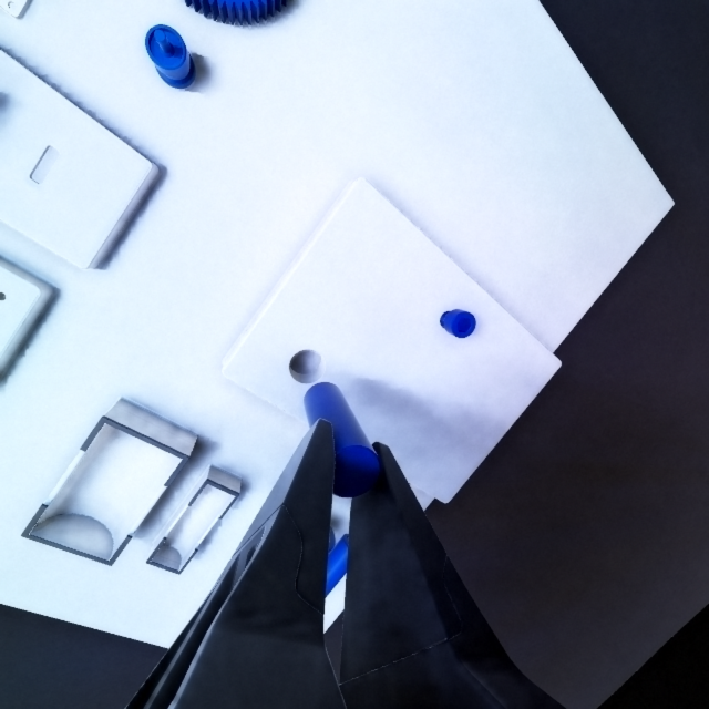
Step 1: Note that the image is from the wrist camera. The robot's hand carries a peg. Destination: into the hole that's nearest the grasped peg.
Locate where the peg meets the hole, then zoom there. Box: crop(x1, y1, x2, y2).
crop(240, 320, 420, 500)
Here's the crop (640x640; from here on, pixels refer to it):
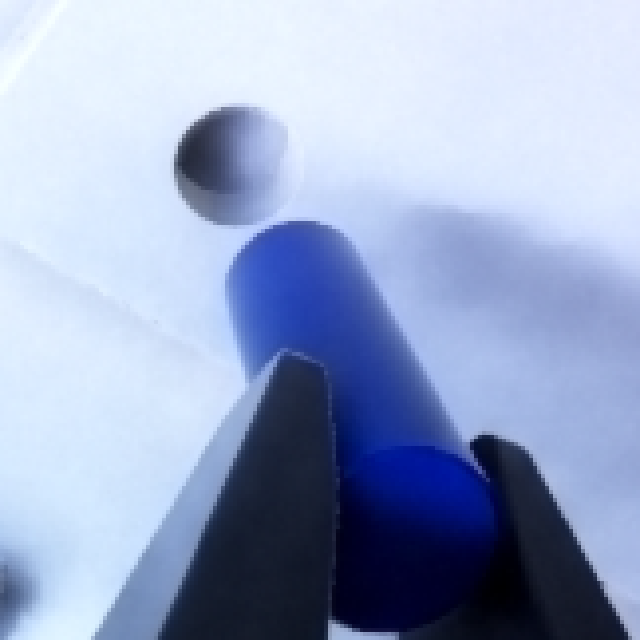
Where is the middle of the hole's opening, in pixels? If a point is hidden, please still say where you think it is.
[239, 166]
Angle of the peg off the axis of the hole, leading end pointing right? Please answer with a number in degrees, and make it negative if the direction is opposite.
-1
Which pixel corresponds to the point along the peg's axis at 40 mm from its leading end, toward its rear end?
[374, 481]
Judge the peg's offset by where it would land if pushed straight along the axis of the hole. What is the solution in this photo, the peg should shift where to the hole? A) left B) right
A
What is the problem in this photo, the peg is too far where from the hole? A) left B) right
B
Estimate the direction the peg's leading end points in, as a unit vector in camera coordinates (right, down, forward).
[-0.24, -0.27, 0.93]
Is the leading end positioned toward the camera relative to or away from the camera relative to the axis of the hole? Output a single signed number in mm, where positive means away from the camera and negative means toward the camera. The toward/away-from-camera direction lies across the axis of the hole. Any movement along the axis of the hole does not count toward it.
5
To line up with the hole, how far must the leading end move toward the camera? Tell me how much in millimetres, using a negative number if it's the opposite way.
5
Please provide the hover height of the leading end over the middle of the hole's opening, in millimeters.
31 mm
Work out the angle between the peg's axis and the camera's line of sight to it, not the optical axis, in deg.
25°
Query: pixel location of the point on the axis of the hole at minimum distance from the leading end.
[269, 256]
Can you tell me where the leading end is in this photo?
[296, 287]
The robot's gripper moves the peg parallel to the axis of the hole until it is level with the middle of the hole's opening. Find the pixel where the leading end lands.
[262, 193]
